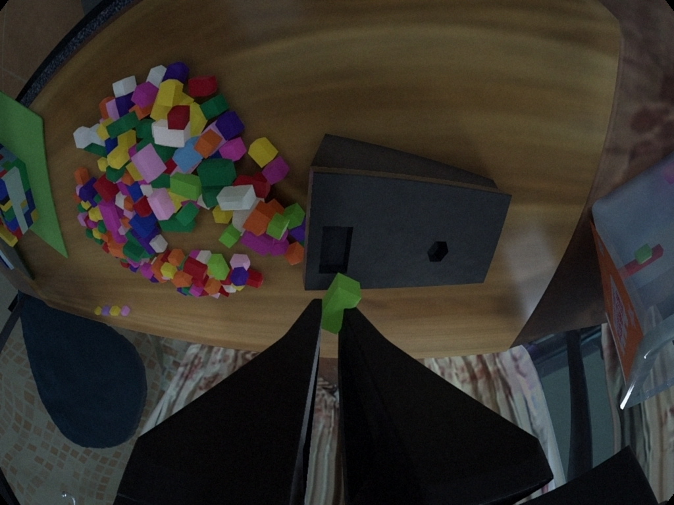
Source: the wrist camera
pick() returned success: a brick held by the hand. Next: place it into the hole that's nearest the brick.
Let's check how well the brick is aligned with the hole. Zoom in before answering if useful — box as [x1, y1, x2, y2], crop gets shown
[250, 210, 400, 360]
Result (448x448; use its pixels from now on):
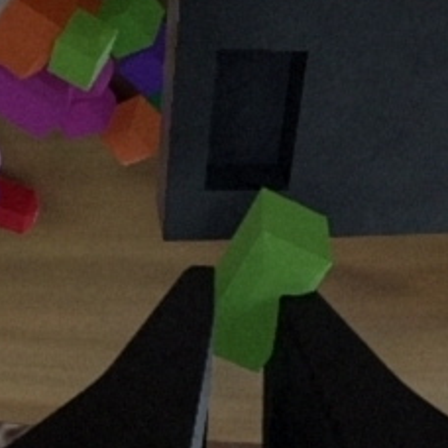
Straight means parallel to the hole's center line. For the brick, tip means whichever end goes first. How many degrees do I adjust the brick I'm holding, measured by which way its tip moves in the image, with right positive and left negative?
-10°
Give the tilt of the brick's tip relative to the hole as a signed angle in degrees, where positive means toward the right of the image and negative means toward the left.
+10°
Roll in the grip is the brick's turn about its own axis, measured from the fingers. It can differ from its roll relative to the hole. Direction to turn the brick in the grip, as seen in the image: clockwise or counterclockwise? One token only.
counterclockwise
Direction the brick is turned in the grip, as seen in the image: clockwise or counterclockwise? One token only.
clockwise
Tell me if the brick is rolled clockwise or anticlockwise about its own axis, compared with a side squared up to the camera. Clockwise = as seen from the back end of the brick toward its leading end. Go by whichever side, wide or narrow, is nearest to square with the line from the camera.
clockwise
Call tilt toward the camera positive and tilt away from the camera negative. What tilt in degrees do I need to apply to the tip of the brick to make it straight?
+9°
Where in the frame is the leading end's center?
(260, 258)
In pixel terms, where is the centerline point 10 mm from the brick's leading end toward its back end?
(260, 308)
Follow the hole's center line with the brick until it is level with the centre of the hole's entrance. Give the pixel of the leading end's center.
(239, 196)
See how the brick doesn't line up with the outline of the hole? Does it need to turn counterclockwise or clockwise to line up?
counterclockwise
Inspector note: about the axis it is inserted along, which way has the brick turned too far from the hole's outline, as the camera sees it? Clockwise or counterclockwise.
clockwise
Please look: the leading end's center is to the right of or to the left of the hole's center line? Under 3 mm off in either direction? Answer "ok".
left
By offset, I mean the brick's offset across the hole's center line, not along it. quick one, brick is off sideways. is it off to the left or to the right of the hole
to the left
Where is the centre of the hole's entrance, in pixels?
(254, 123)
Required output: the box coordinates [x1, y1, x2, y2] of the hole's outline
[204, 48, 308, 191]
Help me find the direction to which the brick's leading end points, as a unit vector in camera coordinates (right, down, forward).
[0.01, -0.38, 0.93]
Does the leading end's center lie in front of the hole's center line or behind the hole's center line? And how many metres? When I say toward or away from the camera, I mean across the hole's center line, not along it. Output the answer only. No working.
behind, 0.0091 m
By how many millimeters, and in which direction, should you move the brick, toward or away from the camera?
9.1 mm toward the camera
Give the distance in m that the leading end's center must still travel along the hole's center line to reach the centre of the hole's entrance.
0.0135 m
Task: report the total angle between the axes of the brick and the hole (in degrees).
13 degrees
